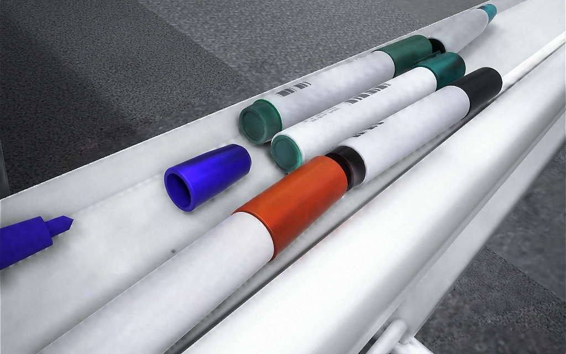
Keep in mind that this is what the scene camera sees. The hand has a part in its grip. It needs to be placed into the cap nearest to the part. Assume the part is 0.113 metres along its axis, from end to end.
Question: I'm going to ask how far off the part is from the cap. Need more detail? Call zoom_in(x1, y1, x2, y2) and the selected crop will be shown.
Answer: zoom_in(20, 50, 290, 320)
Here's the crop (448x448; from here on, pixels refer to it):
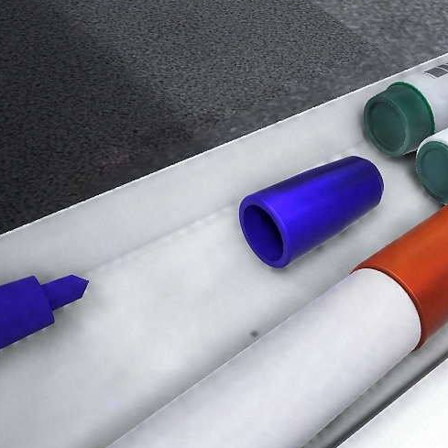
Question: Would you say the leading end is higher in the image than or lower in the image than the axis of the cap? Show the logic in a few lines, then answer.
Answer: Leading end at [89, 280], cap at [262, 233]
Gap along the axis ≈ 33.3 mm
Pushed straight in, it lands at [257, 200]
Its miss has a component of 31.8 px toward the top of the picture
Scale that way ≈ 5.35 px/mm
Offset = 31.8 / 5.35 = 5.9 mm
Answer: higher
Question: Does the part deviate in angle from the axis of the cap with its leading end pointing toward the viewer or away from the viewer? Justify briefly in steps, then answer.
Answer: Leading end at [89, 280]
10 mm back along its center line: [22, 307]
If it were straight, that would be at [26, 311]
The difference has a component of 2.2 px away from the viewer
At about 1.72 px/mm, that's 2.2 / 1.72 = 1.3 mm
Its back end leans asin(1.3 / 10) = 7° that way, so its leading end points toward the viewer
Answer: toward
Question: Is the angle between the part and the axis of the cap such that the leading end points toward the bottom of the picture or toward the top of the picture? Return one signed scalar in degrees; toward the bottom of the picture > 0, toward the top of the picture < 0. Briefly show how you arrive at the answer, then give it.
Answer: Leading end at [89, 280]
10 mm back along its center line: [22, 307]
If it were straight, that would be at [26, 311]
The difference has a component of 5.2 px toward the top of the picture
At about 6.72 px/mm, that's 5.2 / 6.72 = 0.8 mm
Its back end leans asin(0.8 / 10) = 5° that way, so its leading end points toward the bottom of the picture
Answer: 5
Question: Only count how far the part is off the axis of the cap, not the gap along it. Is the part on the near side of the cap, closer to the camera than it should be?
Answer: Yes
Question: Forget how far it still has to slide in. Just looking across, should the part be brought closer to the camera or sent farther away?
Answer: farther away
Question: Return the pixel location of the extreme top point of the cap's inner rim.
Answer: [248, 205]
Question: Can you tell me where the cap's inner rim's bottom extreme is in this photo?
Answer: [277, 260]
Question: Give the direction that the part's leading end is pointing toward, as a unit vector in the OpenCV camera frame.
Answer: [0.76, -0.35, 0.56]
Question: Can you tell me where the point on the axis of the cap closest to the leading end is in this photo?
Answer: [100, 317]
